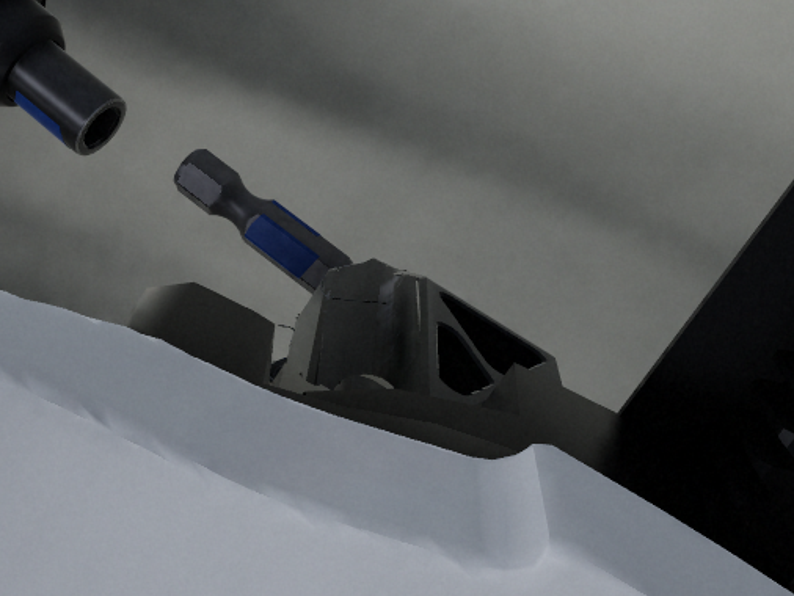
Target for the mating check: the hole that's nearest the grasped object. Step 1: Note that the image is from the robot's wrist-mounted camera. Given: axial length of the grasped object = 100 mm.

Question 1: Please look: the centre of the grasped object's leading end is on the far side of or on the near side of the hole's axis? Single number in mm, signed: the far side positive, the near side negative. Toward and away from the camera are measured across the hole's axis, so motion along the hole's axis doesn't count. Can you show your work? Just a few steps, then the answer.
Leading end at (185,165), hole at (102,127)
Gap along the axis ≈ 14.7 mm
Pushed straight in, it lands at (110,103)
Its miss has a component of 9.5 px to the near side
Scale that way ≈ 2.98 px/mm
Offset = 9.5 / 2.98 = 3.2 mm
Answer: -3.2
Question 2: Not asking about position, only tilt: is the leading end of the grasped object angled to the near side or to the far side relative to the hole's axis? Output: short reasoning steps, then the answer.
If it were straight, the grasped object would be seen about 69° from end-on
It's seen about 75° from end-on
Its tail end leans 75 - 69 = 6° to the far side, so its leading end points to the near side
Answer: near side
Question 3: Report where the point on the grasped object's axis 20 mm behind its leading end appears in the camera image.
(301,253)
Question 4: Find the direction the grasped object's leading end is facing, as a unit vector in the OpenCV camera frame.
[-0.77, -0.57, 0.28]
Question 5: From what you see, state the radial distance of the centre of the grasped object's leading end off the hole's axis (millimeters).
4.6 mm
